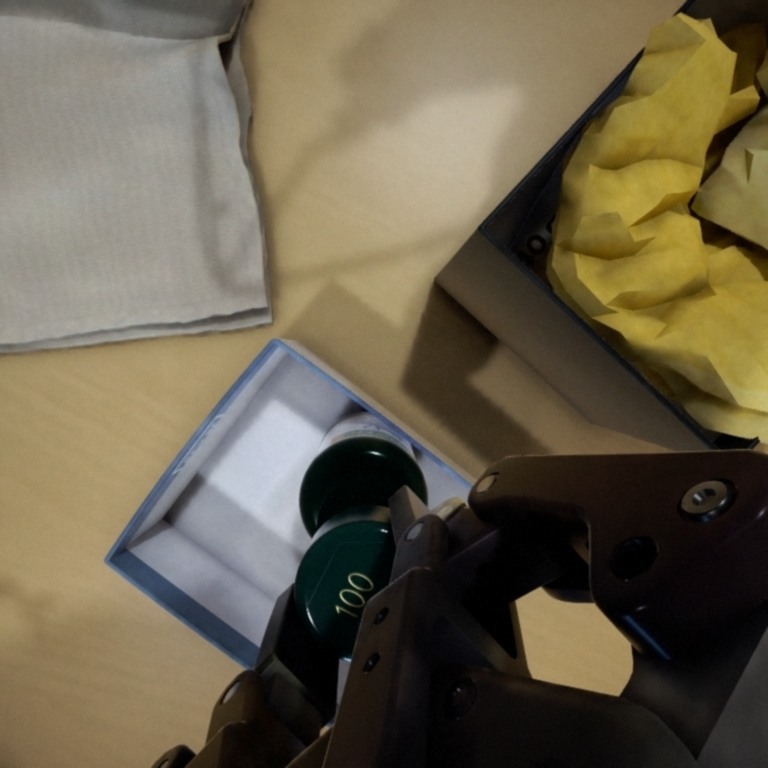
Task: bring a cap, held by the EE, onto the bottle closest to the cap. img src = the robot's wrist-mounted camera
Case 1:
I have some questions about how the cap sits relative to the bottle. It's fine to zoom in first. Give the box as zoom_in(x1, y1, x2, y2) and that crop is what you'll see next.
zoom_in(250, 390, 480, 620)
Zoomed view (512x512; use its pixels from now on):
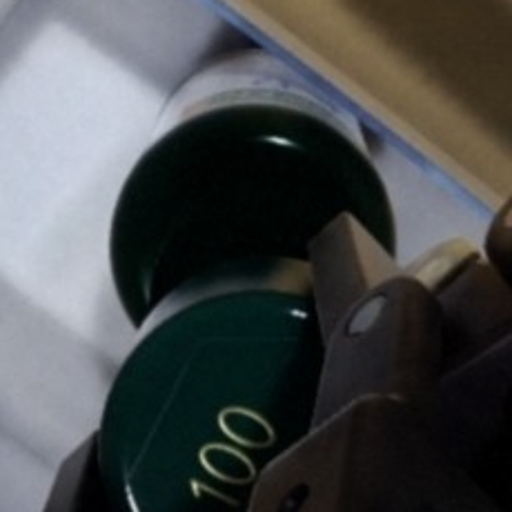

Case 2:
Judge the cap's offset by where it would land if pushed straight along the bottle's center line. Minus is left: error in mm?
2 mm

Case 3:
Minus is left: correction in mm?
-2 mm

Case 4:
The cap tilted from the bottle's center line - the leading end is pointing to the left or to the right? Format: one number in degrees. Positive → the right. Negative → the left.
+3

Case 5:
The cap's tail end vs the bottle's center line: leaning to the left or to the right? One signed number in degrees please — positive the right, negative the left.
-3

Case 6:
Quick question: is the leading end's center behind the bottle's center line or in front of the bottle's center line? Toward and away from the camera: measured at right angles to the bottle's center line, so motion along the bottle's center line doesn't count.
behind

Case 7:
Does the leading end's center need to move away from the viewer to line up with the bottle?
no

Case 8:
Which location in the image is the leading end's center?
(266, 397)

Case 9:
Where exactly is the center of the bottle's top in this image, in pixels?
(251, 300)

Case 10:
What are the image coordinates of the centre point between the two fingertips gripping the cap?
(253, 383)

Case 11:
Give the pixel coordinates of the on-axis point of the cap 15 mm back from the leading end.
(260, 447)

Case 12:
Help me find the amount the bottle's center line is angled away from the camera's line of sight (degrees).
20 degrees

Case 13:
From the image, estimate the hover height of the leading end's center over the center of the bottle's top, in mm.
16 mm

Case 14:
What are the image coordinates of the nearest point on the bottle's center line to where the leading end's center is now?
(249, 343)

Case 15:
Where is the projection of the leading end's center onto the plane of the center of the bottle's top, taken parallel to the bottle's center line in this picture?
(266, 349)
